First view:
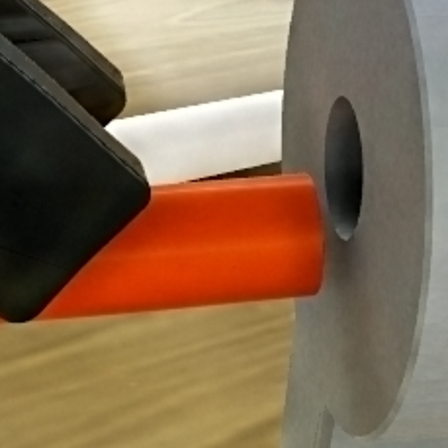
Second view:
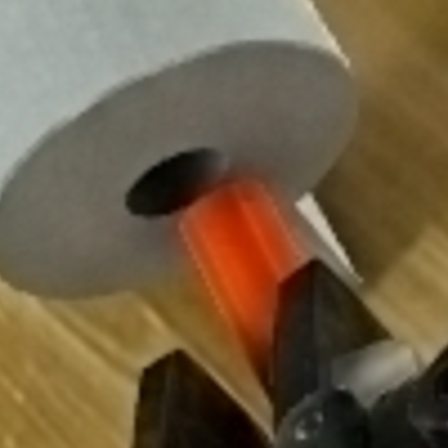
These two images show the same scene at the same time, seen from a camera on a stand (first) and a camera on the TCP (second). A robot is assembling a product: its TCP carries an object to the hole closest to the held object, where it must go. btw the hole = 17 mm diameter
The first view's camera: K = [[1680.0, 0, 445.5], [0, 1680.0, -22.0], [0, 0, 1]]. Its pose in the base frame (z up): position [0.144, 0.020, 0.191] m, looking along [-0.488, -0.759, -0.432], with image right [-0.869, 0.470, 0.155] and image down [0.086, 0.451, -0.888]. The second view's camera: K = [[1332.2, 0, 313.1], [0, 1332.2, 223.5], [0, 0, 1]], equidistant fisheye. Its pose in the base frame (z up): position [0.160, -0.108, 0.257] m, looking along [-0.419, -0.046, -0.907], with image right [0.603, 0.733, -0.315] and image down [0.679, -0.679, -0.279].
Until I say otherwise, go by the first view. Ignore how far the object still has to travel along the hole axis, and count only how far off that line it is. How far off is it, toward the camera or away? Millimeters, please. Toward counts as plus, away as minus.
-1.9 mm
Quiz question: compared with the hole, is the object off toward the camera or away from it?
Away from it
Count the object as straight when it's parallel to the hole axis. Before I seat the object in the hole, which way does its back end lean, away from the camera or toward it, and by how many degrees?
Away from the camera, by 3.2 degrees.
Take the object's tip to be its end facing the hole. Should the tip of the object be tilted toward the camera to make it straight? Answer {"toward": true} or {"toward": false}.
{"toward": false}
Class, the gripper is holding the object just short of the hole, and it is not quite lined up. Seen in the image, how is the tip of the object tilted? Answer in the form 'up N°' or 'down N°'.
up 2.3°
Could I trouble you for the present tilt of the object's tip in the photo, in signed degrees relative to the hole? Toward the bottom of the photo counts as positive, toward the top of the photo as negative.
-2.3°
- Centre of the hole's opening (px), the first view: (342, 167)
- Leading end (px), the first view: (311, 234)
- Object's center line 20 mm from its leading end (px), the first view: (142, 248)
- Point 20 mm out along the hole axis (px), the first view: (176, 173)
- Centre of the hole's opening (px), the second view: (177, 183)
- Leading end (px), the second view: (221, 206)
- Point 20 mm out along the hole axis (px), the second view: (232, 291)
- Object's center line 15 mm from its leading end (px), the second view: (262, 287)
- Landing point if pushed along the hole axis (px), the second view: (211, 188)
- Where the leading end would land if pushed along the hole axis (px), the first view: (340, 232)
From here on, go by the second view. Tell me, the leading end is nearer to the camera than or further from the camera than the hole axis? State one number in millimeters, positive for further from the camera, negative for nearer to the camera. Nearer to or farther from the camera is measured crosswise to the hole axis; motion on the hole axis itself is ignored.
+6.6
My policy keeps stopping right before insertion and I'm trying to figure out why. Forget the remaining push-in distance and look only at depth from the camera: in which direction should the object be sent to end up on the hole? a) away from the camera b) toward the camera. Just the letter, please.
b
